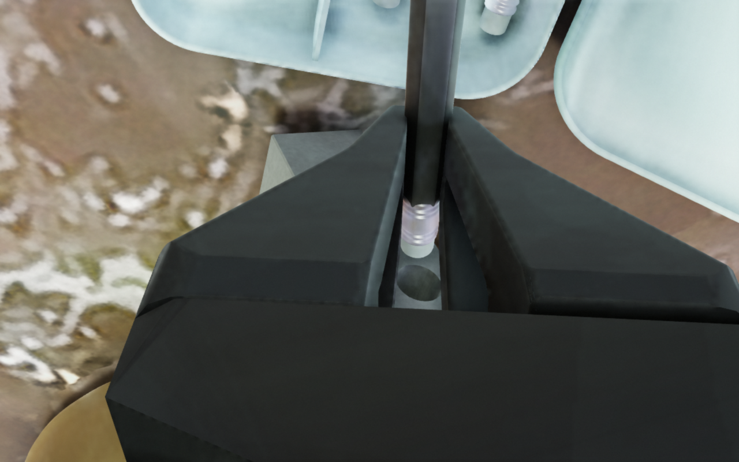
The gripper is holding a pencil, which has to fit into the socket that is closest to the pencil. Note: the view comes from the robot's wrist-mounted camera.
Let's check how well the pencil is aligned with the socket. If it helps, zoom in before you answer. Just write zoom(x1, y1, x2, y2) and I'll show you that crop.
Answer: zoom(310, 120, 530, 340)
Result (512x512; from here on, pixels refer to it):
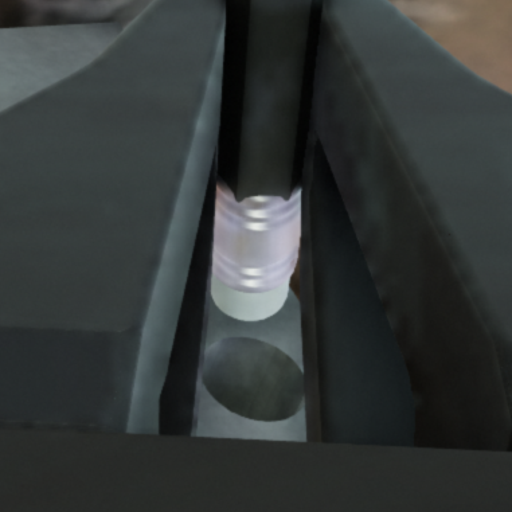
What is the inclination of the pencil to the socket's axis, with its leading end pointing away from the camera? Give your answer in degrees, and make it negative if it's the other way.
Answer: 15
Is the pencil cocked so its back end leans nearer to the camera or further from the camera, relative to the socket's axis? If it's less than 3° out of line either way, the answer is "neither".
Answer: Nearer
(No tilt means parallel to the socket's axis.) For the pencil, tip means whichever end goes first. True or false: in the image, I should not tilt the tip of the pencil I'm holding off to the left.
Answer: False
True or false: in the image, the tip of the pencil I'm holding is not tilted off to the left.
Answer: True
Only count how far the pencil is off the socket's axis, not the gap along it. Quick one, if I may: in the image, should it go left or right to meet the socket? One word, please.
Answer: right
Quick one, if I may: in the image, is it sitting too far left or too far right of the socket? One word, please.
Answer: left
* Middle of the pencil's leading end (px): (248, 293)
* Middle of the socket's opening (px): (253, 378)
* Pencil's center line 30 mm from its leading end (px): (268, 65)
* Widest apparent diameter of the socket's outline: 113 px
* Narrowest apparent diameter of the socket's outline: 77 px
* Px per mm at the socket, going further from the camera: 7.4
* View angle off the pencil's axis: 35°
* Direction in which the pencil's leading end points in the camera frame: [0.00, 0.59, 0.81]
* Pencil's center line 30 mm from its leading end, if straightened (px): (360, 27)
